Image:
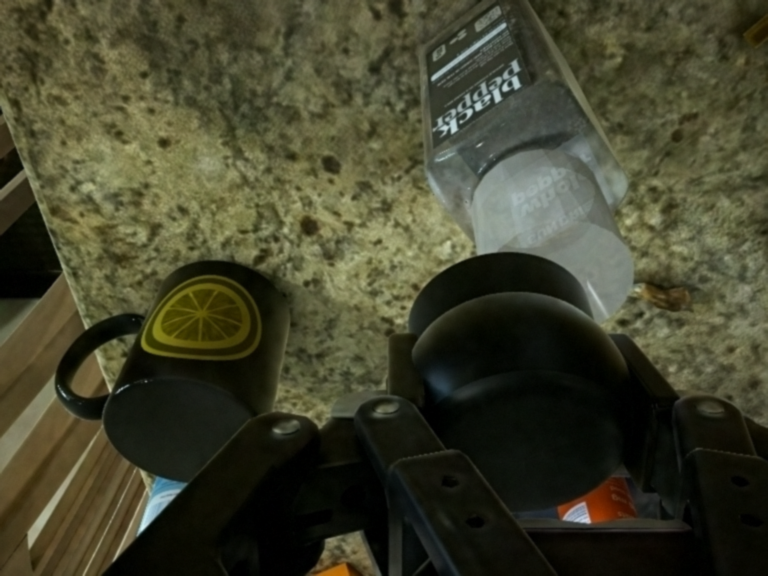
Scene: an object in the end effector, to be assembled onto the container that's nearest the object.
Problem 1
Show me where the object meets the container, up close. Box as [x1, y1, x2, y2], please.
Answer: [240, 106, 710, 576]
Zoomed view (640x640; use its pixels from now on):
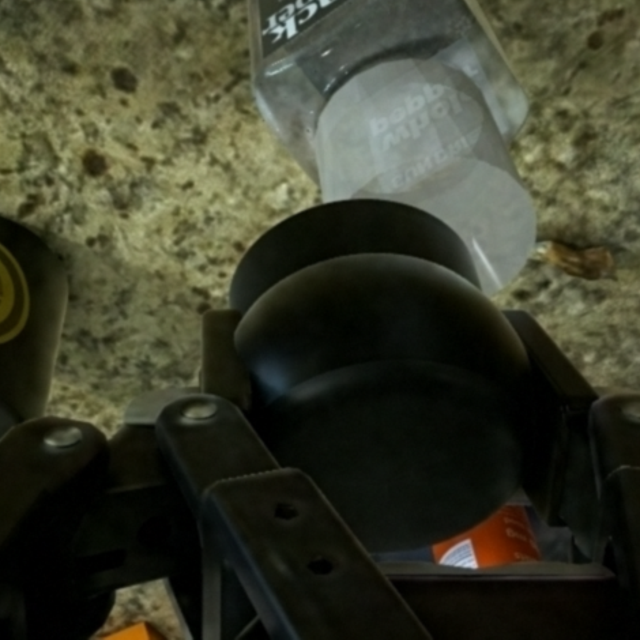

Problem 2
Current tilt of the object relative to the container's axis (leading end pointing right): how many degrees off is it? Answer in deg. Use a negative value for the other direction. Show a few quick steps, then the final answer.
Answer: Leading end at (351, 298)
30 mm back along its center line: (374, 416)
If it were straight, that would be at (371, 416)
The difference has a component of 3.1 px right
At about 6.01 px/mm, that's 3.1 / 6.01 = 0.5 mm
Its back end leans asin(0.5 / 30) = 1° that way, so its leading end points left
Answer: -1

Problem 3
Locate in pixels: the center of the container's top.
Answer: (432, 242)

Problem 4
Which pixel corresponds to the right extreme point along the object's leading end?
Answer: (476, 271)

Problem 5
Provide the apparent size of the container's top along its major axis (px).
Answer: 211 px

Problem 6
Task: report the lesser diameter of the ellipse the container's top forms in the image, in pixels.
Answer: 158 px

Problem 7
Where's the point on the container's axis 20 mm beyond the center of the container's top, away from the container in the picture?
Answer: (451, 307)

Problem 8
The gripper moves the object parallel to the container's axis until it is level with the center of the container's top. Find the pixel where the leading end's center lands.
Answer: (343, 247)
